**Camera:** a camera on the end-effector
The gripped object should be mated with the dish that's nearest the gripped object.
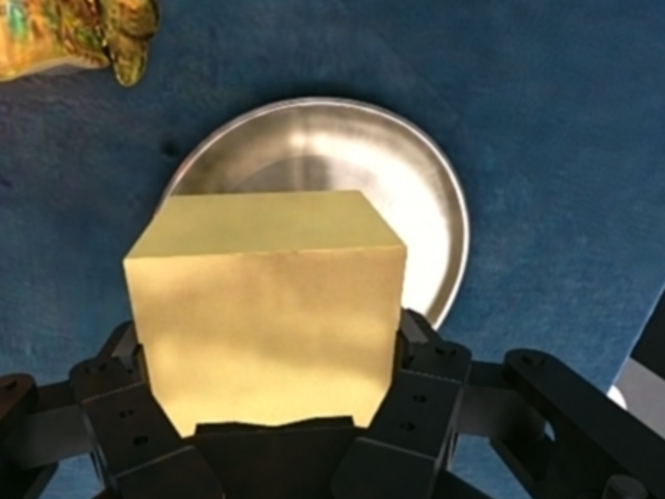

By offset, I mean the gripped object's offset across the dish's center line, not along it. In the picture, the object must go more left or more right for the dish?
More right

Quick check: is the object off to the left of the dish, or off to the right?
It's off to the left.

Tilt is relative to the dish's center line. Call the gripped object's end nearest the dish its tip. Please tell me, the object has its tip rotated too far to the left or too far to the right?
Too far to the right.

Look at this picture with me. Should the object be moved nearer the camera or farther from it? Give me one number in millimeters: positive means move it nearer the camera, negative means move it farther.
-7.0 mm

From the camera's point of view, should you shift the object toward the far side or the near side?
The far side
